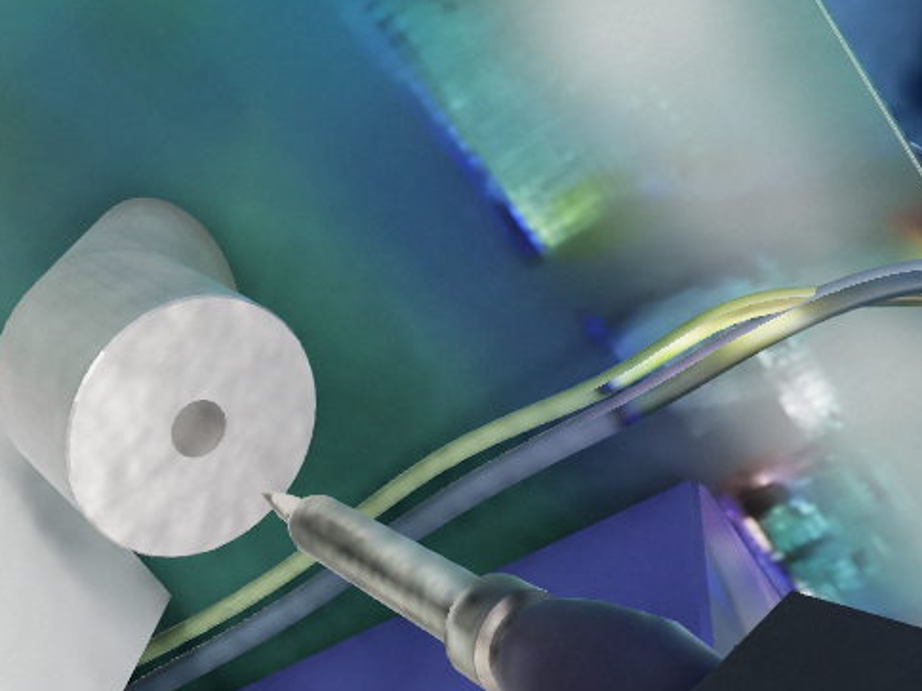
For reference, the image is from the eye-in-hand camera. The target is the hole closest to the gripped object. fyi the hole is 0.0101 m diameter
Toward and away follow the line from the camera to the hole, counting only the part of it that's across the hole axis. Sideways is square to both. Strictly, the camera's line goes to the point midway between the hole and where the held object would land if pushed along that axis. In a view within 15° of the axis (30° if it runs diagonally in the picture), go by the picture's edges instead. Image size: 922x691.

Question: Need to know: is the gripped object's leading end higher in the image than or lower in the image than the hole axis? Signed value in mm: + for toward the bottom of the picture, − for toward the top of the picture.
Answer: 2.0
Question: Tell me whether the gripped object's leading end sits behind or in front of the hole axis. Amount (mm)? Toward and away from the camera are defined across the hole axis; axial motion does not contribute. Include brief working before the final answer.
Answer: Leading end at (264, 493), hole at (198, 428)
Gap along the axis ≈ 25.6 mm
Pushed straight in, it lands at (190, 437)
Its miss has a component of 1.6 px toward the viewer
Scale that way ≈ 5.06 px/mm
Offset = 1.6 / 5.06 = 0.3 mm
Final answer: in front, 0.3 mm
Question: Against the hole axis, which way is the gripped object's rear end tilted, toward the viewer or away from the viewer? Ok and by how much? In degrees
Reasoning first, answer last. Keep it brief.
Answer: Leading end at (264, 493)
50 mm back along its center line: (446, 600)
If it were straight, that would be at (462, 642)
The difference has a component of 34.7 px toward the viewer
At about 5.93 px/mm, that's 34.7 / 5.93 = 5.9 mm
Its rear end leans asin(5.9 / 50) = 7° that way, so its leading end points away from the viewer
Final answer: toward, 7°
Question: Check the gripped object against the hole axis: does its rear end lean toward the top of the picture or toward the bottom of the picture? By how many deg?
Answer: up, 3°
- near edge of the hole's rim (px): (177, 413)
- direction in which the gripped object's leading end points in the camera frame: [-0.49, -0.10, 0.87]
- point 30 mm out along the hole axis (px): (287, 494)
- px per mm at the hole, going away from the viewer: 5.1
